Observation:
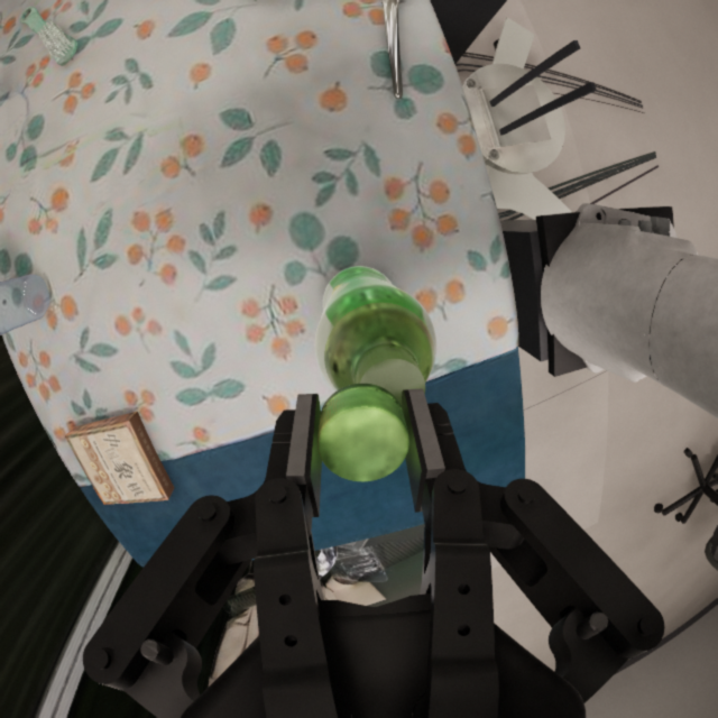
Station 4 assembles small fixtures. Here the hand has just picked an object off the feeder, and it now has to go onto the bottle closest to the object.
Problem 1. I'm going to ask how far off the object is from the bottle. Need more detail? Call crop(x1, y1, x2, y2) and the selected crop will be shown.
crop(250, 260, 500, 510)
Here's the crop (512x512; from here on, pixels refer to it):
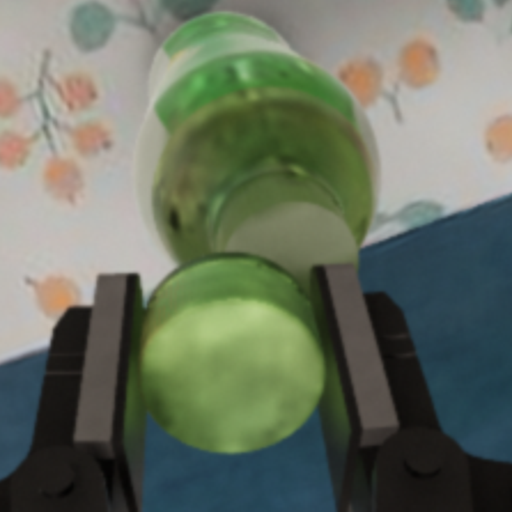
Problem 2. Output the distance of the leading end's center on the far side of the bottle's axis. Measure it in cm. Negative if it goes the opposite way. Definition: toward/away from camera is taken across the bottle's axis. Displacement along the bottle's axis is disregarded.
+0.55
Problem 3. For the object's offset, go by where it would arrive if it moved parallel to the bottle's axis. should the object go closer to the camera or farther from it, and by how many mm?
closer to the camera, 5.5 mm
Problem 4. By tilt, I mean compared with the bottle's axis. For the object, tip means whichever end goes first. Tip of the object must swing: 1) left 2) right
1
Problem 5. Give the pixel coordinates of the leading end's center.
(228, 330)
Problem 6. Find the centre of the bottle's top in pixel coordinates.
(291, 267)
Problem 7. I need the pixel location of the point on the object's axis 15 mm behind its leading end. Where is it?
(231, 376)
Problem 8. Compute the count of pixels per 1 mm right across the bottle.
5.5
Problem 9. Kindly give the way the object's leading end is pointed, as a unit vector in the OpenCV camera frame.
[-0.02, -0.33, 0.94]
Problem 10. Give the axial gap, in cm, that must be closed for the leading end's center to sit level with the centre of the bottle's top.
0.75 cm
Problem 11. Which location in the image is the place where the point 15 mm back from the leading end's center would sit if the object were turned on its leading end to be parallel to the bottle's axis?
(235, 375)
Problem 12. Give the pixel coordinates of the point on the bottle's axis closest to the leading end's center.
(297, 285)
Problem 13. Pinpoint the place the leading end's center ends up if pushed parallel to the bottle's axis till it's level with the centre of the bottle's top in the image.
(226, 310)
